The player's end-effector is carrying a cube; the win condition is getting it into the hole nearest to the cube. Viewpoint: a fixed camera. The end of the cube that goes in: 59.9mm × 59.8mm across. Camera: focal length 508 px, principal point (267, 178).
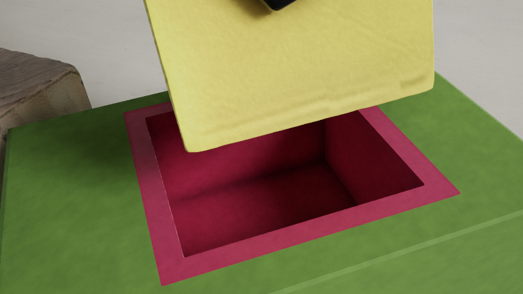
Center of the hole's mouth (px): (268, 147)
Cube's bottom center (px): (279, 88)
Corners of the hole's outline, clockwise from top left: (144, 117), (324, 73), (425, 185), (184, 259)
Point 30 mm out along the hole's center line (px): (258, 47)
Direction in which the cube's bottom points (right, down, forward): [0.18, 0.87, 0.45]
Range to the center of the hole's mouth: 14.1 cm
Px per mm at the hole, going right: 3.6
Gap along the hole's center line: 11.6 mm
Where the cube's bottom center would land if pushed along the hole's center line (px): (282, 123)
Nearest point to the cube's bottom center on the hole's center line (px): (265, 112)
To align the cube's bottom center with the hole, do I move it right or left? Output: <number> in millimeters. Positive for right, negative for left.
-4.5
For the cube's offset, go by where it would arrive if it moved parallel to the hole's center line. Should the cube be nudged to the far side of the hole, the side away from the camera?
No
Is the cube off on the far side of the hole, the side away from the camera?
Yes
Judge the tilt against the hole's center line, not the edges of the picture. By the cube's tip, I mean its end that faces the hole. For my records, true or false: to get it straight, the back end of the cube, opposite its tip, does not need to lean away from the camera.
True
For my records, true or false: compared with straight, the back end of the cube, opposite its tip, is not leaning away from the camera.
False
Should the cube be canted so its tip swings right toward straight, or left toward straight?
Left
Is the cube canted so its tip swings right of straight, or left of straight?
Right
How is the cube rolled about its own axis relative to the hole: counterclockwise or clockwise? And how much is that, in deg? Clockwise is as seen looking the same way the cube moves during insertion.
2 degrees clockwise
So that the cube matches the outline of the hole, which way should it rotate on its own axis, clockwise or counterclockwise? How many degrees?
2 degrees counterclockwise
